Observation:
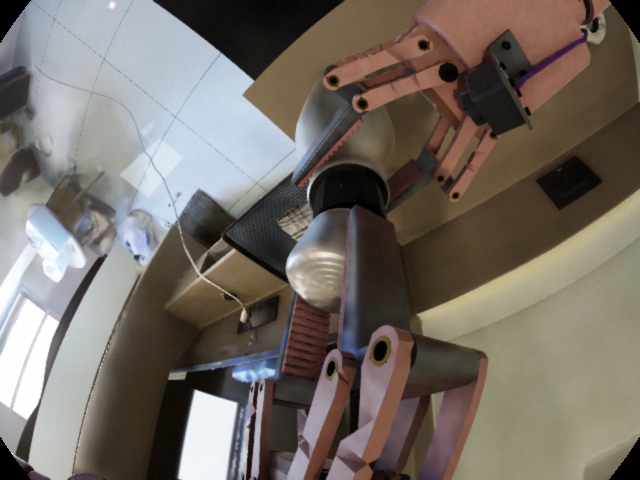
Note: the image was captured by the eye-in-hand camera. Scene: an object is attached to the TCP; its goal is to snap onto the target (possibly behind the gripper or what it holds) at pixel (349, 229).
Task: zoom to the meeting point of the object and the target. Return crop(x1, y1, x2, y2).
crop(260, 170, 430, 340)
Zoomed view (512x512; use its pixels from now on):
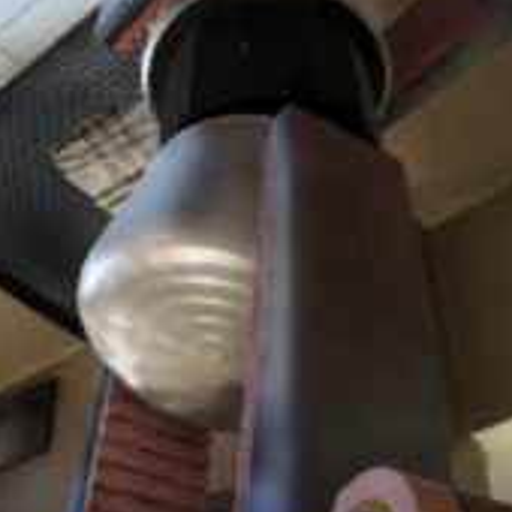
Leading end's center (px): (268, 222)
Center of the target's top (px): (270, 180)
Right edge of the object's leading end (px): (398, 240)
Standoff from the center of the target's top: 6 mm
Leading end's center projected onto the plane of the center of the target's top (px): (267, 198)
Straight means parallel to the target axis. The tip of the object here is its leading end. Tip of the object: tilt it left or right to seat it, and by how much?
Left by 14.5°
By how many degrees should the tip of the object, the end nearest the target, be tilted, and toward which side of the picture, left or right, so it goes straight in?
14.5° to the left
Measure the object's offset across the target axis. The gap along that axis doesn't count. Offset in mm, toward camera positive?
-4 mm
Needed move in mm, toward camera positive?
4 mm
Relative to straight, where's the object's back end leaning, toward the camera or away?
It's leaning toward the camera.
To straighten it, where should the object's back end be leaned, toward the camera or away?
It should be leaned away from the camera.
